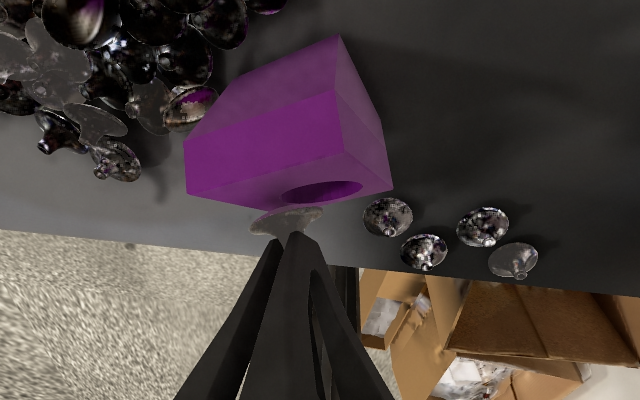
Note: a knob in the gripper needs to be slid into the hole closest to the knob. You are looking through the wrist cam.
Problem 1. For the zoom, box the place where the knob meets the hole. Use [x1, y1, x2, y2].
[150, 30, 430, 310]
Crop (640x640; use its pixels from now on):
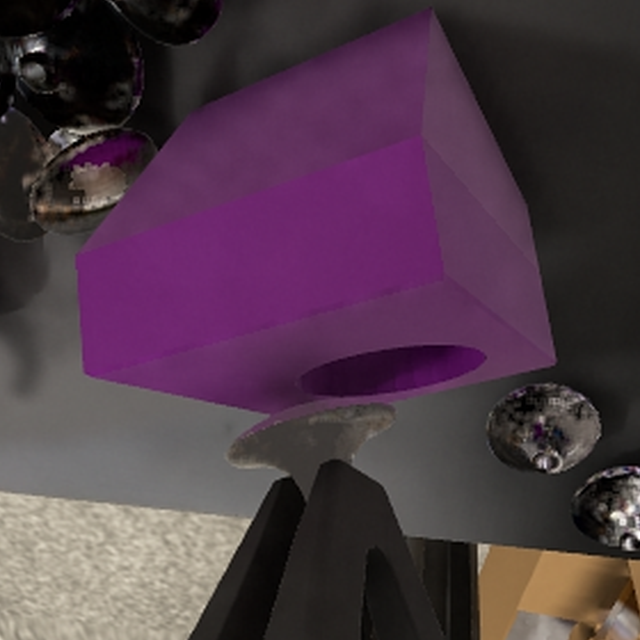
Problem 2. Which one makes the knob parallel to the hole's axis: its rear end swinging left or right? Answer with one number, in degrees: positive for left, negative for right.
7
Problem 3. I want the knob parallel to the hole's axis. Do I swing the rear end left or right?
Left
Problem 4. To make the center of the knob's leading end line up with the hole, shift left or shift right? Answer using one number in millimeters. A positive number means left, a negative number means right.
-15.6
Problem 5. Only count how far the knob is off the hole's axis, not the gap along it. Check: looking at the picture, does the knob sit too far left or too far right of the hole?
Too far left
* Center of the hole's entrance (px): [391, 373]
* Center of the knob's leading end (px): [306, 407]
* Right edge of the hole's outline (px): [485, 360]
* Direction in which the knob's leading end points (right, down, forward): [-0.27, -0.94, 0.22]
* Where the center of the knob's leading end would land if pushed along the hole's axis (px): [303, 383]
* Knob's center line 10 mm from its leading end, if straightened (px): [313, 464]
